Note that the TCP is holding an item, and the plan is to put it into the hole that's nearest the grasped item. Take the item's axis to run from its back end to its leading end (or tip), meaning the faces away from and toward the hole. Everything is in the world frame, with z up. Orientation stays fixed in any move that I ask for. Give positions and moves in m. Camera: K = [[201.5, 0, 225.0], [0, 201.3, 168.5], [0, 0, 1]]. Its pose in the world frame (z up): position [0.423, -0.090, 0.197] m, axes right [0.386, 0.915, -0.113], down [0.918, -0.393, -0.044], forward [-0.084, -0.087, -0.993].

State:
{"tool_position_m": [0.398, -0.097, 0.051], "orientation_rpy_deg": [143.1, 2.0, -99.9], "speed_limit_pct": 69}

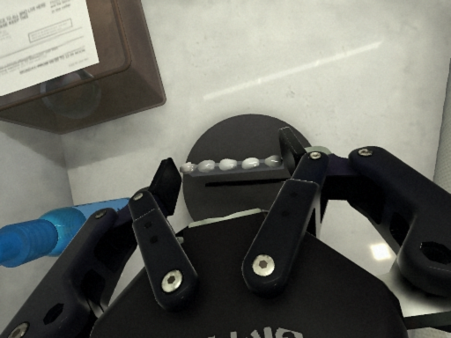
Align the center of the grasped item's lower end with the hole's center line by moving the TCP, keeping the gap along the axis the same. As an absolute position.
[0.411, -0.090, 0.051]
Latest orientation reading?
[143.1, 2.0, -99.9]
